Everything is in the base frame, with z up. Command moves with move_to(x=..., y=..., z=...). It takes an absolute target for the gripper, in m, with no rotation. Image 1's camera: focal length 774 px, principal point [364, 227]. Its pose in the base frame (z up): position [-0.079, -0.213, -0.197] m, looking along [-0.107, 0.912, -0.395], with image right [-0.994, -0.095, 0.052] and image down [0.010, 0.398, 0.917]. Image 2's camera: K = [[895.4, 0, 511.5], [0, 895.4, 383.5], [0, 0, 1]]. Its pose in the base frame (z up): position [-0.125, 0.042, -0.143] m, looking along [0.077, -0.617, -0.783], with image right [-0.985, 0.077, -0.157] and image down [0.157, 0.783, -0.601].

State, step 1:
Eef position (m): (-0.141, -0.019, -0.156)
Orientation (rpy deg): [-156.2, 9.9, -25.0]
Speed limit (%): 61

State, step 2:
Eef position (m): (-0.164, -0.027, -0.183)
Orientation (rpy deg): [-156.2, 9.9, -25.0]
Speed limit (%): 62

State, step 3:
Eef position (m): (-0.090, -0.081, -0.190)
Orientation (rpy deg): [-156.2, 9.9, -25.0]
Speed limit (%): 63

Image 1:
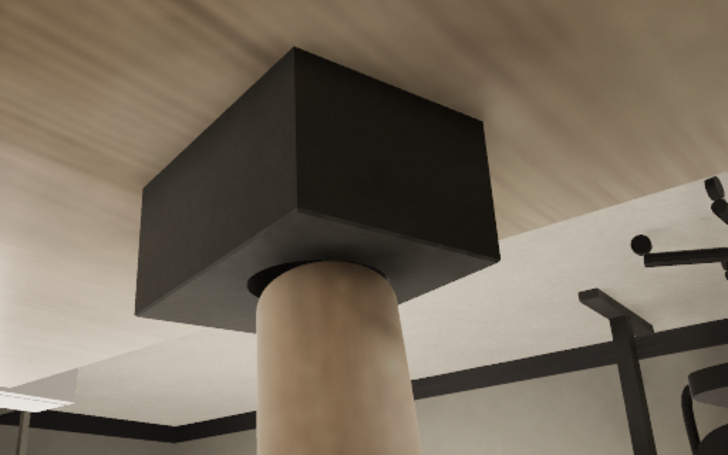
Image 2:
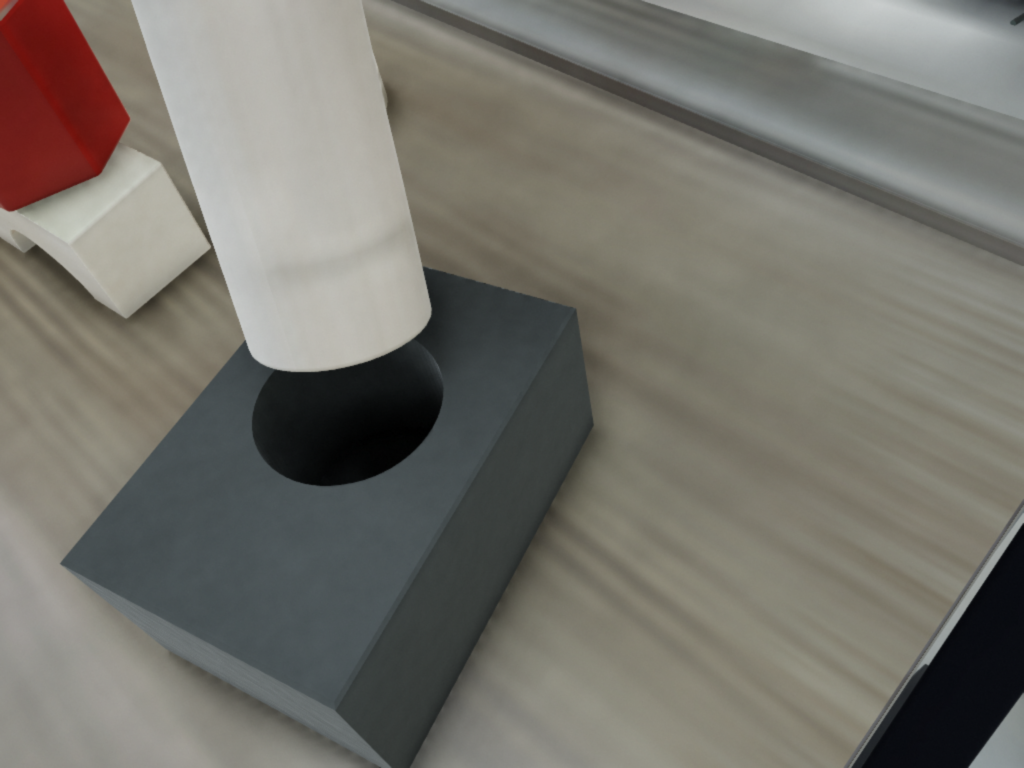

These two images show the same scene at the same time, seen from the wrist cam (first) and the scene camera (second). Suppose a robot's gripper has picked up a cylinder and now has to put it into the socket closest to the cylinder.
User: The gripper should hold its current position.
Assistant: move_to(x=-0.090, y=-0.081, z=-0.190)
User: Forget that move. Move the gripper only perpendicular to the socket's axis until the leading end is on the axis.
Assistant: move_to(x=-0.089, y=-0.073, z=-0.190)
